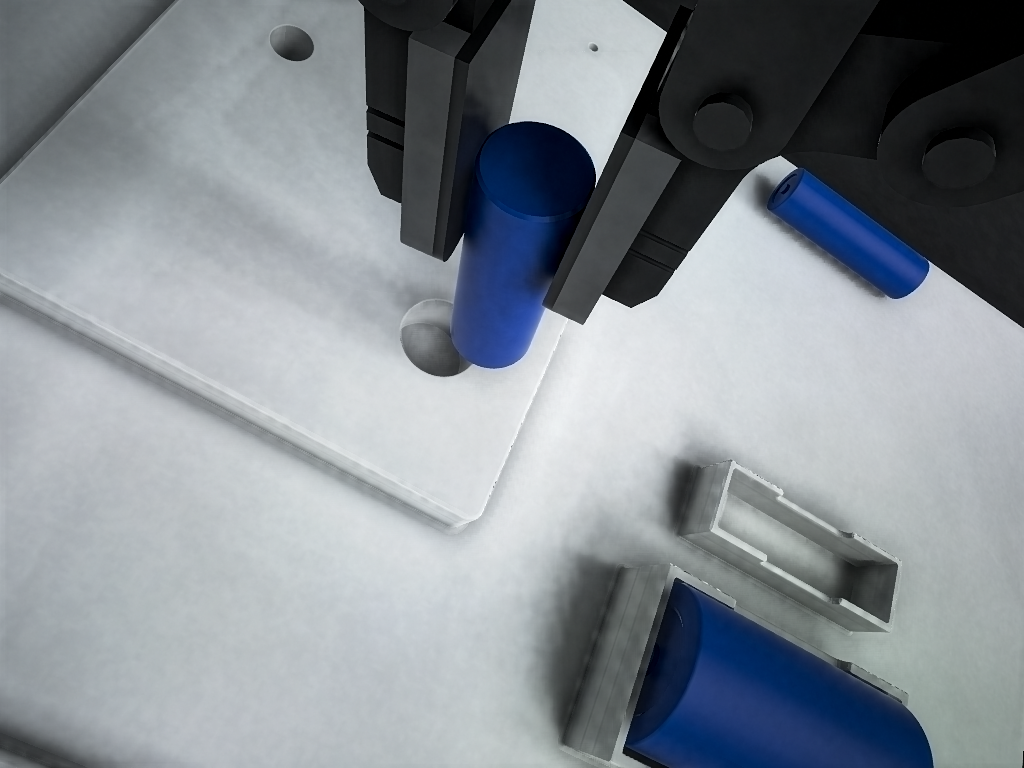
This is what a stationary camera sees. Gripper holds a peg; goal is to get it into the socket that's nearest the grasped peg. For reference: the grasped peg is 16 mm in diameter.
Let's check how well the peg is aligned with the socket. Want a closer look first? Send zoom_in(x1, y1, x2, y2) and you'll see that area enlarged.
zoom_in(320, 130, 720, 530)
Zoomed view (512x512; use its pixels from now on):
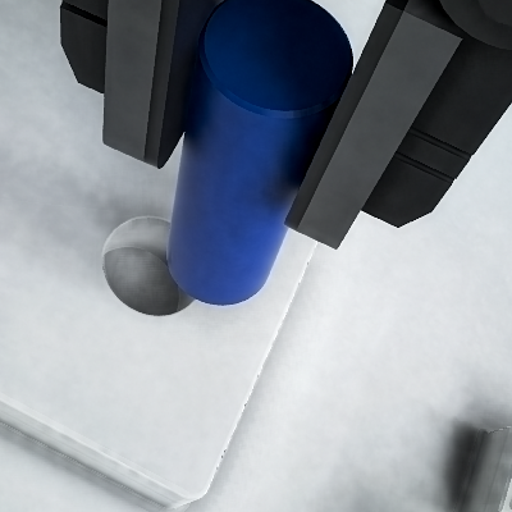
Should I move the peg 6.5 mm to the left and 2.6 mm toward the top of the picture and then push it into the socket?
Not yet. Tilt the peg's tail end 13° to the right and 4° toward the bottom of the picture, pivoting on its leading end. Then make that move, and guide it straight in.
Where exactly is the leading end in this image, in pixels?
[219, 257]
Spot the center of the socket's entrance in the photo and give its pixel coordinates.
[154, 265]
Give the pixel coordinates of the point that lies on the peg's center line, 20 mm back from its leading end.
[237, 191]
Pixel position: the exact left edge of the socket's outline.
[102, 258]
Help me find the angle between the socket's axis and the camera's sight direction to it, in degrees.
26
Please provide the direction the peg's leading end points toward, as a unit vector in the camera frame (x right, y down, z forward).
[-0.15, 0.37, 0.92]
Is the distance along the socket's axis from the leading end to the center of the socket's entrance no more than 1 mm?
No
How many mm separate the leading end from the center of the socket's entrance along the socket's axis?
13.0 mm
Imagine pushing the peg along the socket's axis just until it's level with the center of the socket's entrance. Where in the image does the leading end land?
[192, 285]
